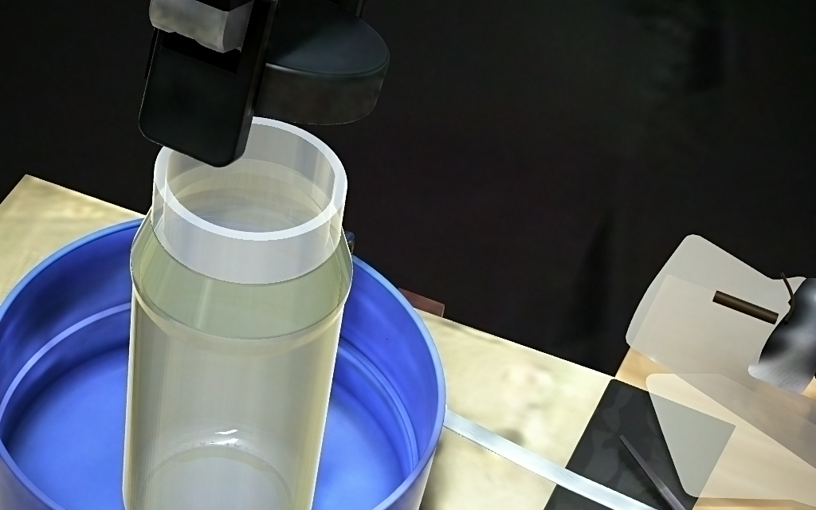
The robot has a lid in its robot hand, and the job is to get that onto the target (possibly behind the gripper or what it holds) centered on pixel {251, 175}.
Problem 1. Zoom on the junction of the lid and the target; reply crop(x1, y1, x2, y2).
crop(10, 0, 360, 350)
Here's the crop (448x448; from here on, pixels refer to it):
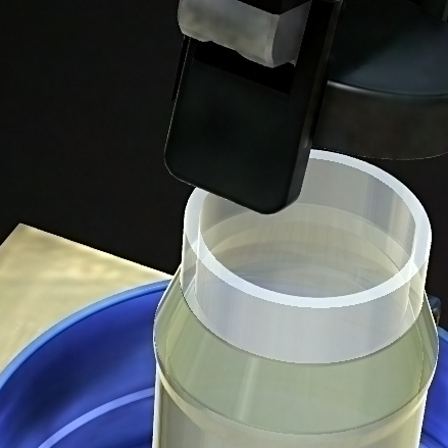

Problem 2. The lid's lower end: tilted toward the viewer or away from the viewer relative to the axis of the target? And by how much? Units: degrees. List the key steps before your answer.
If it were straight, the lid would be seen about 54° from end-on
It's seen about 68° from end-on
Its upper end leans 68 - 54 = 14° away from the viewer, so its lower end points toward the viewer
So: Toward, 14°

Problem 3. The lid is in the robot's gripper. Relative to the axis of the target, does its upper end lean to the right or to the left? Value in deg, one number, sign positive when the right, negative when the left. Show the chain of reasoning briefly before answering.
Lower end at (325, 88)
10 mm back along its center line: (342, 34)
If it were straight, that would be at (331, 39)
The difference has a component of 10.6 px to the right
At about 6.07 px/mm, that's 10.6 / 6.07 = 1.7 mm
Its upper end leans asin(1.7 / 10) = 10° that way, so its lower end points to the left
So: 10

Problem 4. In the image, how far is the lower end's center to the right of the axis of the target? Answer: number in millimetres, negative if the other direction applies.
0.5

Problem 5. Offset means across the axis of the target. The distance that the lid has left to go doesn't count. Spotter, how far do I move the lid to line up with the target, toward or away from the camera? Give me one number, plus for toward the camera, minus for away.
+24.6 mm

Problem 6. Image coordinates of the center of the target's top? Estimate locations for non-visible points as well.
(308, 225)

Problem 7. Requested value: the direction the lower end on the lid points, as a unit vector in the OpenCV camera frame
[-0.30, 0.85, 0.44]

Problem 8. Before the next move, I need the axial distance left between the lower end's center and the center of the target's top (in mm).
9.7 mm

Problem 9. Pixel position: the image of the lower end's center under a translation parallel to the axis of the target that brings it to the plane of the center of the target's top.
(320, 134)

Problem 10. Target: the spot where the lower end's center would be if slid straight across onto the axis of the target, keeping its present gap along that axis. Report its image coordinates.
(313, 179)
